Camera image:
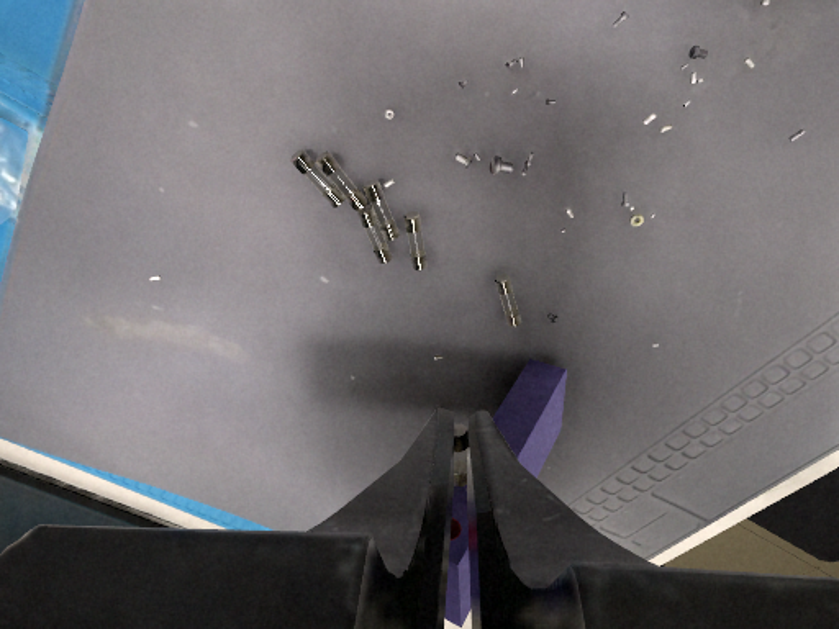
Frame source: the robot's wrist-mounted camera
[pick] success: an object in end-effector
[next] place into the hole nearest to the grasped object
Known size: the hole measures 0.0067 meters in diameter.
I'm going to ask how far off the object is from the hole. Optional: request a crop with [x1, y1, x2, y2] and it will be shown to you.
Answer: [390, 360, 580, 550]
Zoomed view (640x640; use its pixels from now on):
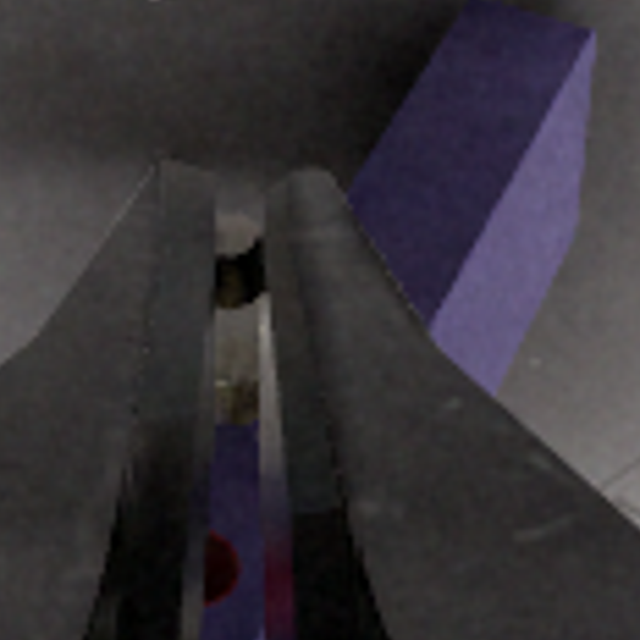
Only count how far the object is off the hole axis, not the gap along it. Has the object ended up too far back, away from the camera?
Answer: Yes
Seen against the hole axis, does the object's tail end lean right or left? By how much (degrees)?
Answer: 0°
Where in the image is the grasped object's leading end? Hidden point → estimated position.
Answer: [234, 404]
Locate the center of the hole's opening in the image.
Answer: [195, 567]
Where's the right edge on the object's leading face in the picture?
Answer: [266, 402]
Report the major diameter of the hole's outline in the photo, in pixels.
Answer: 81 px
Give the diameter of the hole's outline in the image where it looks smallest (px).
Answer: 71 px
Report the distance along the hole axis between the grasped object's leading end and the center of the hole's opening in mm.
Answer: 14 mm
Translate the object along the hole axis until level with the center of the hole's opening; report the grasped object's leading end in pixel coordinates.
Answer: [239, 512]
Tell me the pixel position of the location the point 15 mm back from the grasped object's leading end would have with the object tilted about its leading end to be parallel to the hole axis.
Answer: [228, 275]
